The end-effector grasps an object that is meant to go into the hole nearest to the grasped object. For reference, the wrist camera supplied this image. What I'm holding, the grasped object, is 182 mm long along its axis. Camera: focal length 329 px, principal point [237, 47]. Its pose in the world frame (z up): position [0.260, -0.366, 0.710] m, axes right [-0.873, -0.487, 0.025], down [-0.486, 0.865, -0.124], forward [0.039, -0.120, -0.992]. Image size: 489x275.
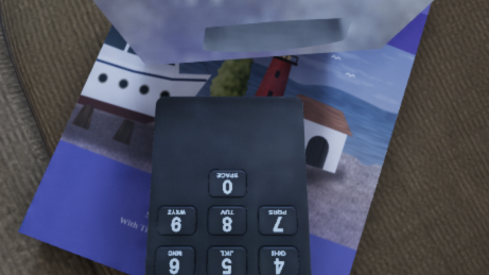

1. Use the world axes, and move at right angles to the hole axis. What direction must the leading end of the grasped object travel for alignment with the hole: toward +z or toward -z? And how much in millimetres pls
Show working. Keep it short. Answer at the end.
Move to the right ≈ 16.7 mm, along [-0.82, -0.56, 0.08]
Move away from the viewer ≈ -5.1 mm, along [-0.21, 0.17, -0.96]
z: 16.7 × 0.08 + -5.1 × -0.96 = 6.2 mm
Final answer: +z, 6.2 mm
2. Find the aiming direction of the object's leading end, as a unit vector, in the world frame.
[0.48, -0.87, -0.15]
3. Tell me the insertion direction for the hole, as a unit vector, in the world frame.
[0.53, -0.81, -0.25]
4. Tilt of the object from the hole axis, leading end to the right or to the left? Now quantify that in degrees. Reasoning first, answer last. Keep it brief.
Leading end at [230, 98]
30 mm back along its center line: [229, 198]
If it were straight, that would be at [236, 199]
The difference has a component of 8.3 px to the left
At about 3.37 px/mm, that's 8.3 / 3.37 = 2.5 mm
Its back end leans asin(2.5 / 30) = 5° that way, so its leading end points to the right
Final answer: right, 5°
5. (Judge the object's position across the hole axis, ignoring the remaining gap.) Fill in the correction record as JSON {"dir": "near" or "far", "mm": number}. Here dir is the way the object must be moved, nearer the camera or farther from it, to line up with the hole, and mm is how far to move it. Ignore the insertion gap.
{"dir": "near", "mm": 5.1}
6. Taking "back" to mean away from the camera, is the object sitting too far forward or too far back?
too far back
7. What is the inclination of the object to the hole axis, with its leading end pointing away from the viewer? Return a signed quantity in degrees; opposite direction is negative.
-6
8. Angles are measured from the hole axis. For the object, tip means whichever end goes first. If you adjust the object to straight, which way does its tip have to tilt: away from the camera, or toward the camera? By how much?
Away from the camera, 6 degrees
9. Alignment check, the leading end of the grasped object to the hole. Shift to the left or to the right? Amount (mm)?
right, 16.7 mm
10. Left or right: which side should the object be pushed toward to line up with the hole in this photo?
right
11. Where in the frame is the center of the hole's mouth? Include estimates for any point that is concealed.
[275, 37]
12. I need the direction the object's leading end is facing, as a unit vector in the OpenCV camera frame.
[0.00, -0.96, 0.27]
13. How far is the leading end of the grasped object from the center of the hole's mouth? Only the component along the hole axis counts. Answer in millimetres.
17.5 mm
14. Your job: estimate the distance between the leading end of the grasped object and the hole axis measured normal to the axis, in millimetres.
17.5 mm
